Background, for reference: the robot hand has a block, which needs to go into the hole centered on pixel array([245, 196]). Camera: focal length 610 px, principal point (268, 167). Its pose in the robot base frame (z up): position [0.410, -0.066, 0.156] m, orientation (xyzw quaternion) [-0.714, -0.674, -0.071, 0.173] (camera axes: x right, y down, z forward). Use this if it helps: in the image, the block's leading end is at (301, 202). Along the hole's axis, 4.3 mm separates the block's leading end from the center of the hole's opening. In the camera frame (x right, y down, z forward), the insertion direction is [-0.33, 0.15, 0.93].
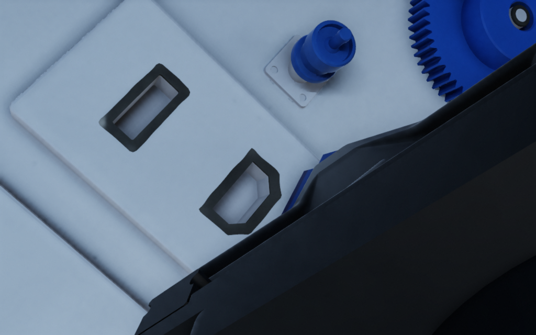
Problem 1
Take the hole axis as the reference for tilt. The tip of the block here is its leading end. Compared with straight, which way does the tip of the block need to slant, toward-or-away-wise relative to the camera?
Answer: Away from the camera
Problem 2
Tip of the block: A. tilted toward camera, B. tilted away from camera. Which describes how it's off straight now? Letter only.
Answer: A
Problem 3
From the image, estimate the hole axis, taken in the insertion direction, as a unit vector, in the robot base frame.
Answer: [0.00, 0.00, -1.00]
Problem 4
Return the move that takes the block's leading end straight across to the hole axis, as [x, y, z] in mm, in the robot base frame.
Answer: [-2.7, -15.3, 0.0]
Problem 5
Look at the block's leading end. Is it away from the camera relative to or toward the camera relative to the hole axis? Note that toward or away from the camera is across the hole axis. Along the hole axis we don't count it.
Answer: Away
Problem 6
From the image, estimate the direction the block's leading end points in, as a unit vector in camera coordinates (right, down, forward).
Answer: [-0.52, 0.16, 0.84]
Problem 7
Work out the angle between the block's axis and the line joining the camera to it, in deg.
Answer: 35.0
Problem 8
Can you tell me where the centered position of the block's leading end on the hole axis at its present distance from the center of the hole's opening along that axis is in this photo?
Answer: (250, 195)
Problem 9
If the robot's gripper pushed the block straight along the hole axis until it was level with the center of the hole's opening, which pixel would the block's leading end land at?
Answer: (296, 203)
